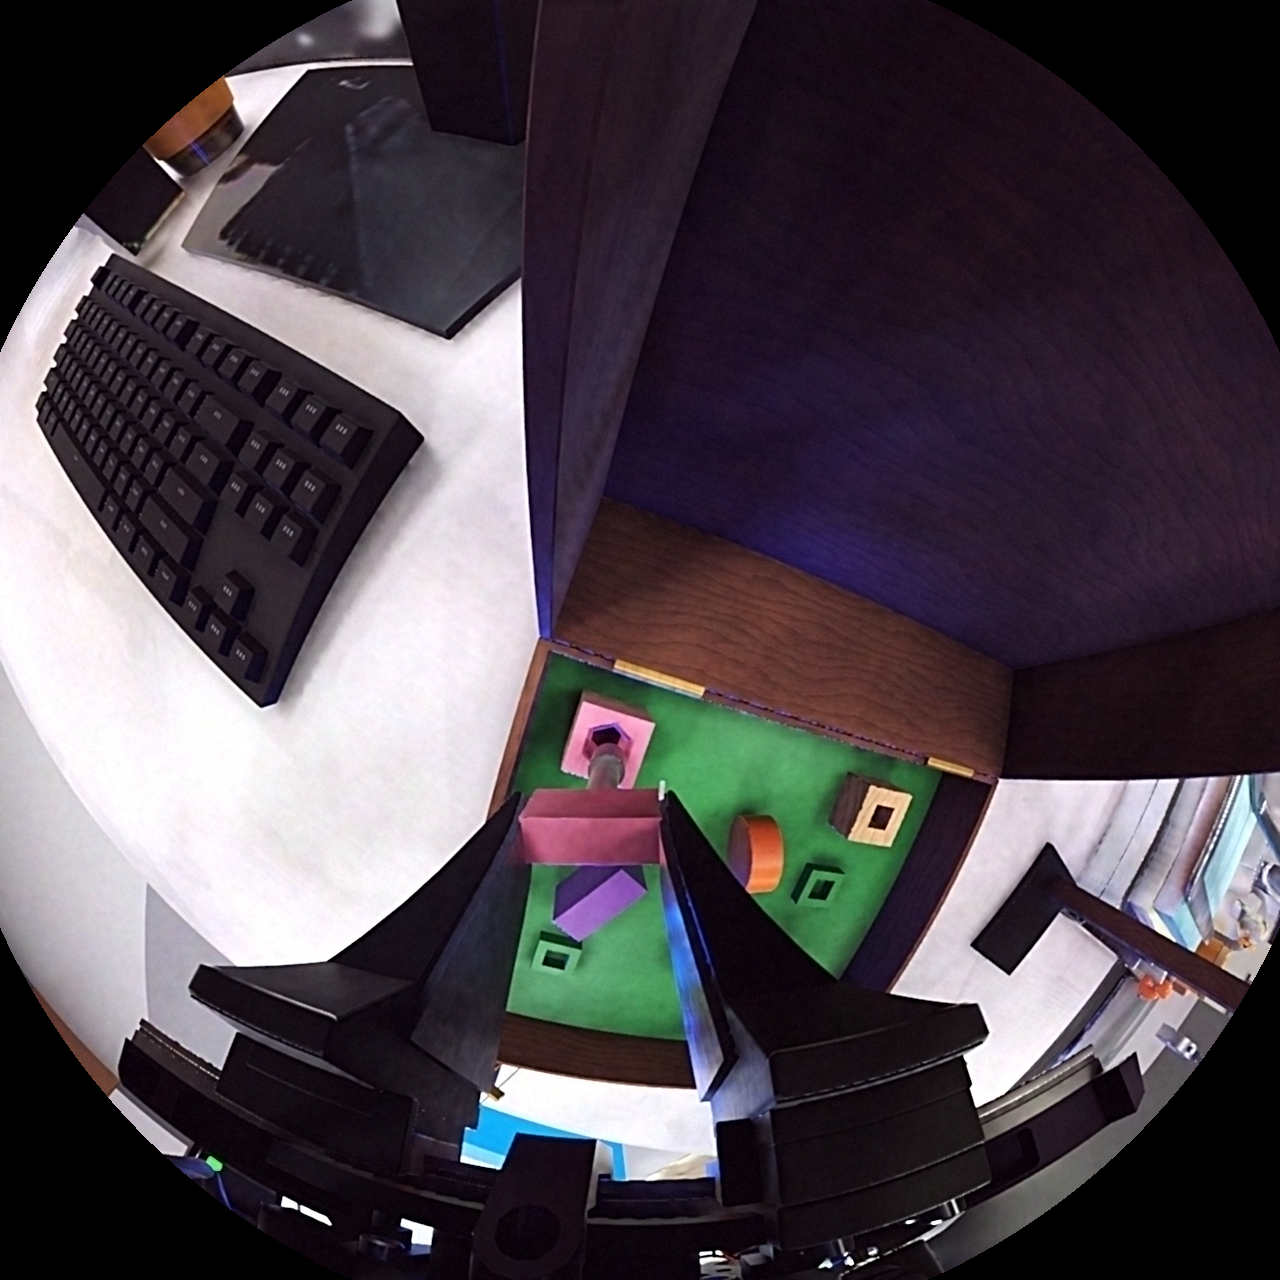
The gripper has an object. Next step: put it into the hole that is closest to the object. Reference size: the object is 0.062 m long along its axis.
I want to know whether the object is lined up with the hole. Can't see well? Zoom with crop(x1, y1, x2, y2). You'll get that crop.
crop(550, 690, 670, 810)
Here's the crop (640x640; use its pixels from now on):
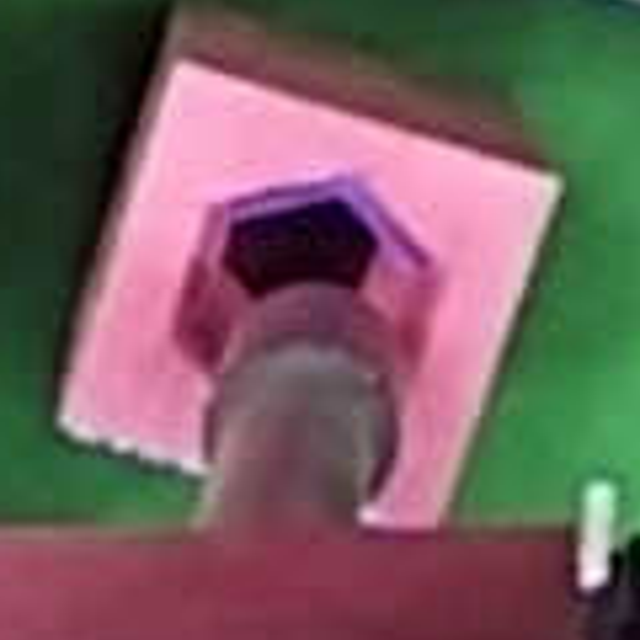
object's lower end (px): [315, 369]
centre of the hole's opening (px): [307, 307]
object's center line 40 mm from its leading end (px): [261, 609]
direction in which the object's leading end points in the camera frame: [0.00, -0.05, 1.00]
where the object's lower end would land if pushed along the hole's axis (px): [310, 335]
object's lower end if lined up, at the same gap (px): [312, 341]
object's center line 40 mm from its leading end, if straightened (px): [353, 622]

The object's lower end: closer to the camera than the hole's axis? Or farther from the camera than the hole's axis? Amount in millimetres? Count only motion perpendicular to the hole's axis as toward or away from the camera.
farther, 1.9 mm

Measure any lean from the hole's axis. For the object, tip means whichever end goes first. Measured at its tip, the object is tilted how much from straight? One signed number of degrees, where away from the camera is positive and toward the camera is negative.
+1.8°

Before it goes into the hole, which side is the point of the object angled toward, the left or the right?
It's angled toward the right.

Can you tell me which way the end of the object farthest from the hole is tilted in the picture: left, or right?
Left
